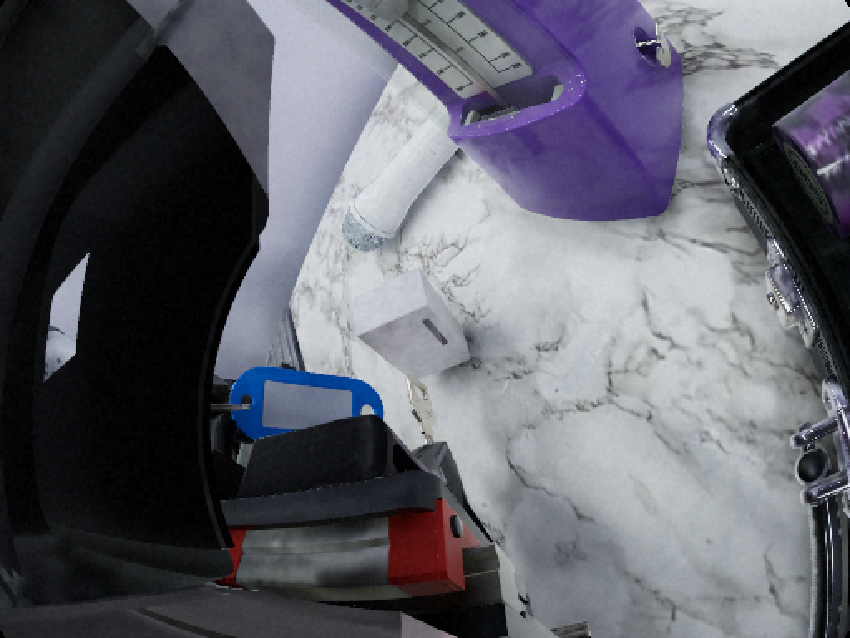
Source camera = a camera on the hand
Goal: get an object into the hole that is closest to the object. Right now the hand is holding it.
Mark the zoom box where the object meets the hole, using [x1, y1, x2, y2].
[320, 290, 510, 480]
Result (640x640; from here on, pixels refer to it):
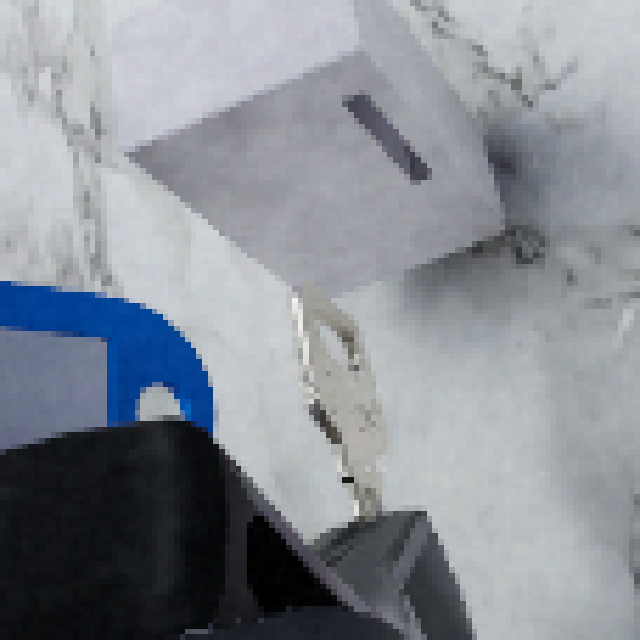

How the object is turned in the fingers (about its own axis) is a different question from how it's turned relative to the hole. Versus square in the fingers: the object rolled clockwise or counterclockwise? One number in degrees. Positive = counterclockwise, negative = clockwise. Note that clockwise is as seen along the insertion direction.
1

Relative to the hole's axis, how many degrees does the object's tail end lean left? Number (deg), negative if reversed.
-1

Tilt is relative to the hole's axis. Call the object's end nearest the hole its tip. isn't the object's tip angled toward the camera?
yes

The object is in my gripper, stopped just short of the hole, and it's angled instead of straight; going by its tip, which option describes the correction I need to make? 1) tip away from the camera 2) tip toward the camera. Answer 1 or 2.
1
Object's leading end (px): (324, 301)
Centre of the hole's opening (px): (390, 140)
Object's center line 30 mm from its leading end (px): (369, 514)
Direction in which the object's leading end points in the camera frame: [-0.20, -0.82, 0.53]
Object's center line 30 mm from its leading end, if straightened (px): (364, 510)
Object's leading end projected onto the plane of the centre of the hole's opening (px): (298, 164)
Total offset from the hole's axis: 13.8 mm
